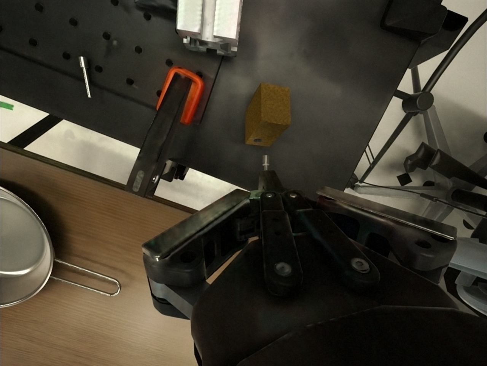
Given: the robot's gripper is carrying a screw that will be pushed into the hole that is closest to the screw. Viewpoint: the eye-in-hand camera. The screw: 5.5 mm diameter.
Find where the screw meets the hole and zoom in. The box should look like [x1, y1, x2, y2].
[210, 100, 310, 200]
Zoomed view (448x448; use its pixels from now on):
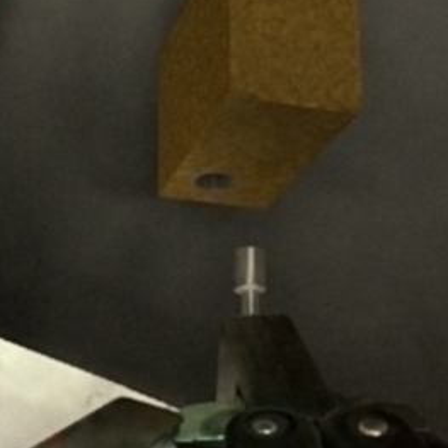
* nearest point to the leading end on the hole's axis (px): (214, 247)
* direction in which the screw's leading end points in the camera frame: [0.00, -0.97, 0.22]
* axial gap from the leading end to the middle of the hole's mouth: 12.5 mm
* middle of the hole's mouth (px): (214, 181)
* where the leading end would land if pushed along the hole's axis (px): (248, 185)
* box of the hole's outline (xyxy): [194, 173, 234, 189]
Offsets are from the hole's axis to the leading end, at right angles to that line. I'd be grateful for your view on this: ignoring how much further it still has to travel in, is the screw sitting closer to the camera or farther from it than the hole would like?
farther
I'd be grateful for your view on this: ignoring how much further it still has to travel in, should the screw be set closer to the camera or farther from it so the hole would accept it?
closer
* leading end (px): (249, 251)
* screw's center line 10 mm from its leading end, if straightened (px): (249, 304)
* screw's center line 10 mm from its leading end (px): (250, 305)
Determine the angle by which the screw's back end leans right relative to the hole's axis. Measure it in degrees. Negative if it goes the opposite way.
0
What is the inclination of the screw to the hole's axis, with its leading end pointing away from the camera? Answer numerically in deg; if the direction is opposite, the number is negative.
0
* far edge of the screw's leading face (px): (248, 256)
